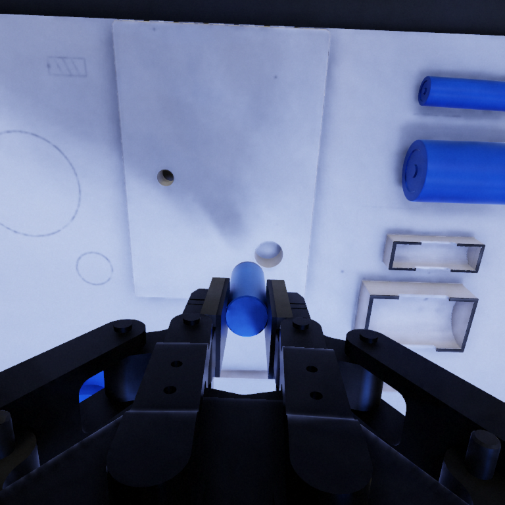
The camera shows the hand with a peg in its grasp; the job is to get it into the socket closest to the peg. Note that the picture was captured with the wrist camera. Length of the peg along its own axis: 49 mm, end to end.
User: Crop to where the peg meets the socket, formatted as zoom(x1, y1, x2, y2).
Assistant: zoom(170, 210, 350, 390)
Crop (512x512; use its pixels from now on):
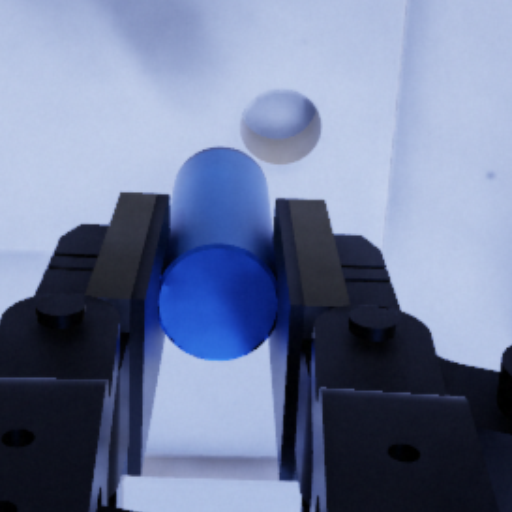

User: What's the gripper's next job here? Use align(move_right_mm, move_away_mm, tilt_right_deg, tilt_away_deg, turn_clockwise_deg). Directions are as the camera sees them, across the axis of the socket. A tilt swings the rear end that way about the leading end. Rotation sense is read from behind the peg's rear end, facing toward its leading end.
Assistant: align(11.7, 6.8, 0, 8, 0)

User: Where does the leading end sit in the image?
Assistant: (220, 191)

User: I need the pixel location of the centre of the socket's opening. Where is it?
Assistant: (280, 127)

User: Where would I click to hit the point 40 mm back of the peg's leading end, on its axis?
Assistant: (217, 278)

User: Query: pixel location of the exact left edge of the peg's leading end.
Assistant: (173, 193)

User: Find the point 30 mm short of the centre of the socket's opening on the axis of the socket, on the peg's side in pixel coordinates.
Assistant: (287, 189)

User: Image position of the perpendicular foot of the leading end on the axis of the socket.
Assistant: (290, 224)

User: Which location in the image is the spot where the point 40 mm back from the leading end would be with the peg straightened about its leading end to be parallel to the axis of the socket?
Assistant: (217, 317)

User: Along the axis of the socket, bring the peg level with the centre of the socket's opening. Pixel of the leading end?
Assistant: (222, 99)
